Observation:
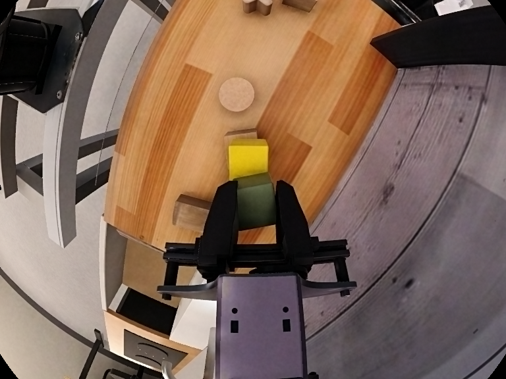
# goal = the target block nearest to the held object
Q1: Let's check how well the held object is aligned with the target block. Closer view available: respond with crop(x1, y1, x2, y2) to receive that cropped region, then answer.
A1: crop(170, 110, 330, 270)
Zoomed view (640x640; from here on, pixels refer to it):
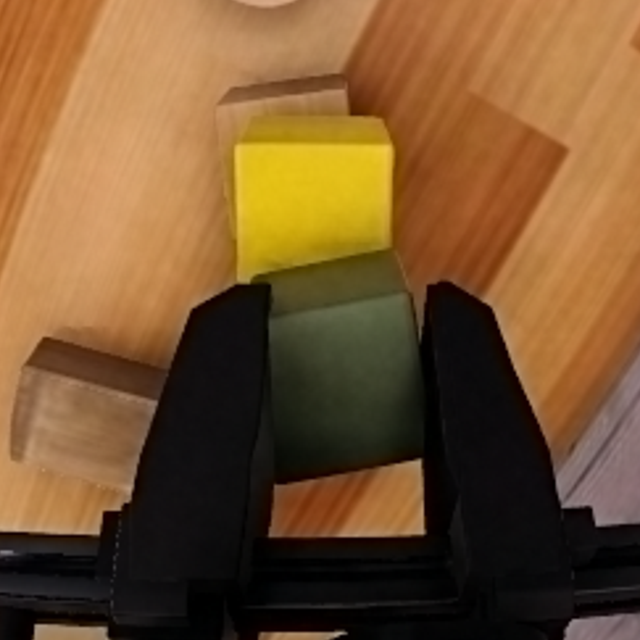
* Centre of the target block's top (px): [314, 221]
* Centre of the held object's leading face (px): [336, 333]
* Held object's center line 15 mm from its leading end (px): [338, 364]
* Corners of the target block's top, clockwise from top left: [233, 143], [395, 143], [390, 295], [237, 295]
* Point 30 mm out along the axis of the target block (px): [312, 280]
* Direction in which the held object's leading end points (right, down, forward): [-0.01, -0.33, 0.94]
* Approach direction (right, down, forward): [-0.01, -0.39, 0.92]
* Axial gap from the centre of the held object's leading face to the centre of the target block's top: 3.6 mm
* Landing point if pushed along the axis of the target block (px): [336, 325]

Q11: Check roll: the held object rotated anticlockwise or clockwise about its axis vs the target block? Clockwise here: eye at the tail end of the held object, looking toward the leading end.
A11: Anticlockwise

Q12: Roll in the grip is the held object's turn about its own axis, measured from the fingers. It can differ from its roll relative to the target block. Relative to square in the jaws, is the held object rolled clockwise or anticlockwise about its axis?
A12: Anticlockwise

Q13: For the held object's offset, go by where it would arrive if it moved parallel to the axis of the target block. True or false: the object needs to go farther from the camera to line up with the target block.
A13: False

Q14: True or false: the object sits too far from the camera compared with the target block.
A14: True

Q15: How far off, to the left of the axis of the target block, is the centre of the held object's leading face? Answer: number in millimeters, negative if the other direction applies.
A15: -3.9

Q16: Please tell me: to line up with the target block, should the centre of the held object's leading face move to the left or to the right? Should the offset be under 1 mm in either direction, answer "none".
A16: Left

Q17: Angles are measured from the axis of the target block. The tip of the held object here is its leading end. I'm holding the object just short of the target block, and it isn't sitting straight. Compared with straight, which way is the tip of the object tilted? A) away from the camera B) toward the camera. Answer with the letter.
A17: A
